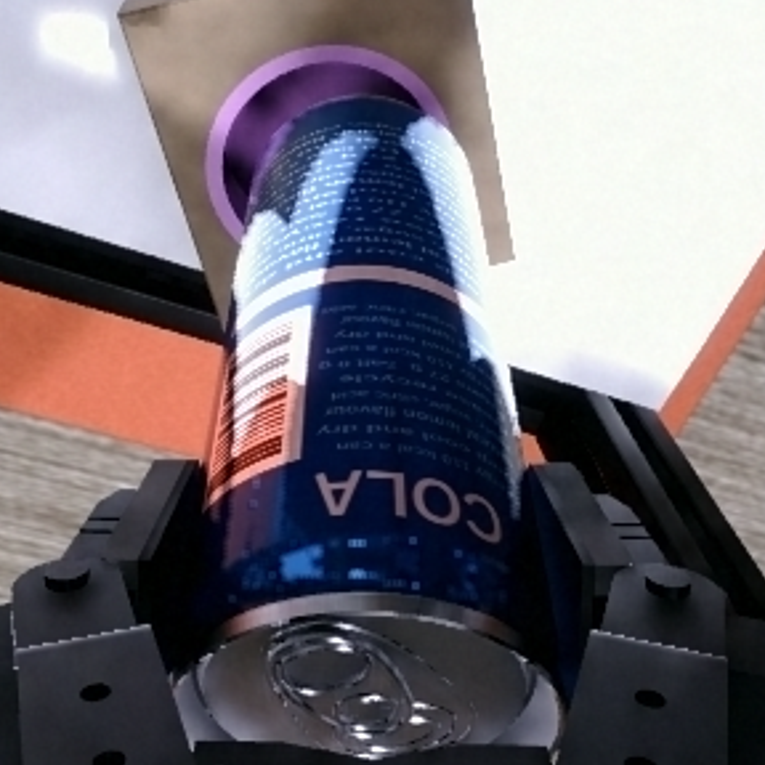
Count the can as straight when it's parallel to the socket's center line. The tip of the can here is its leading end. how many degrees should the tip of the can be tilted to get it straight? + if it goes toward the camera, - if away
-7.6°

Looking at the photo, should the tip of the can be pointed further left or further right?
It should be pointed further left.

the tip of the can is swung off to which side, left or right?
right

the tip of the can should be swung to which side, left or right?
left

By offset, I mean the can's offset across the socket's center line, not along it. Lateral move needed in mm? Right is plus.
-7 mm
